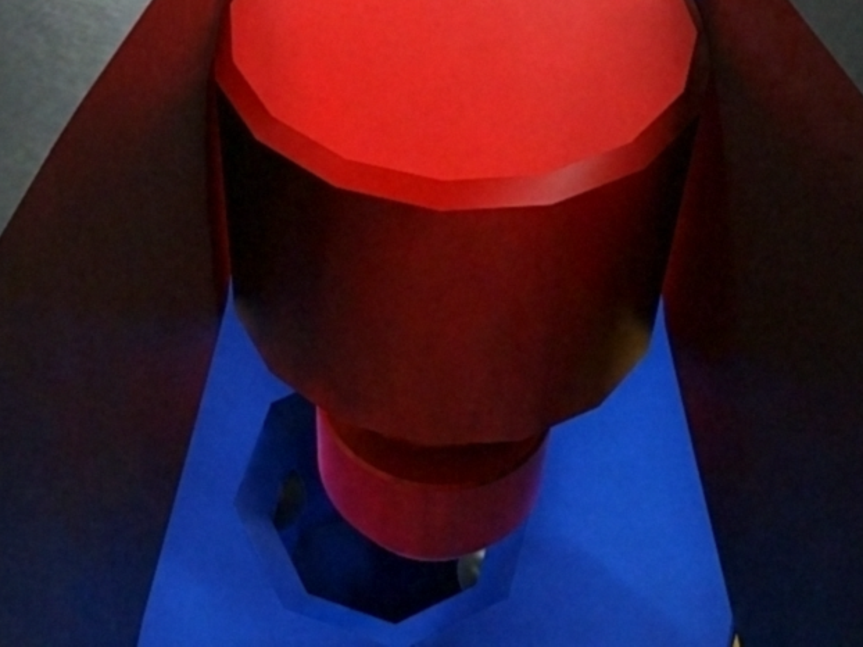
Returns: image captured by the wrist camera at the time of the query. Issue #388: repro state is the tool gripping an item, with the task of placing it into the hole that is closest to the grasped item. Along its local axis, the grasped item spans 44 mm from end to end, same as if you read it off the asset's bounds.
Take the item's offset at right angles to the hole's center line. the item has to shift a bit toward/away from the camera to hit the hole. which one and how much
away, 2 mm
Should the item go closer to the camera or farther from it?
Farther
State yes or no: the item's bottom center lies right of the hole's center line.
Yes
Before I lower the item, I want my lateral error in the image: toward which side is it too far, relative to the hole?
The right.
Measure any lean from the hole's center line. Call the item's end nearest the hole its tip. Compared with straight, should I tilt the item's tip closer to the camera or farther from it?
Farther from the camera.
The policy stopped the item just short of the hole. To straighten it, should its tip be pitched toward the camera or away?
Its tip should be pitched away from the camera.
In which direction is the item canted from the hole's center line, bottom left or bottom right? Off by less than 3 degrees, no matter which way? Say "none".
none
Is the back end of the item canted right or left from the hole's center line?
Left
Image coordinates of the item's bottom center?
[427, 487]
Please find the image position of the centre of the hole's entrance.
[385, 496]
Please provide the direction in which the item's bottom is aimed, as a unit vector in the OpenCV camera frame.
[0.06, 0.74, 0.67]
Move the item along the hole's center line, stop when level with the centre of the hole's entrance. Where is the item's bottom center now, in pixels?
[423, 525]
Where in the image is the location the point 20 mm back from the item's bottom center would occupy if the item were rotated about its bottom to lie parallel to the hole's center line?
[444, 359]
